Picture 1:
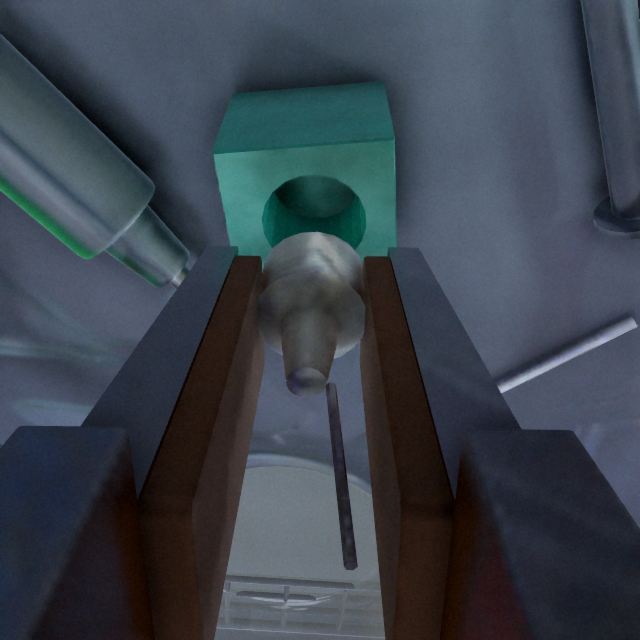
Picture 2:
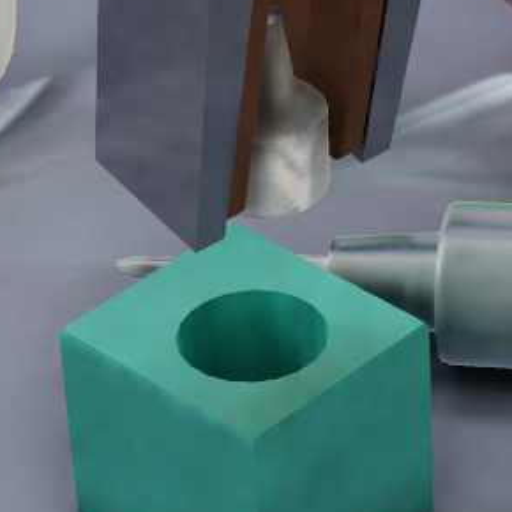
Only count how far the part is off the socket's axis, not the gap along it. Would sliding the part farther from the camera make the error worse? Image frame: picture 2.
No
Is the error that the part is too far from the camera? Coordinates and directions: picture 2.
No
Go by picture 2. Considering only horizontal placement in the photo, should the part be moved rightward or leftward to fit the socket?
It should be moved leftward.
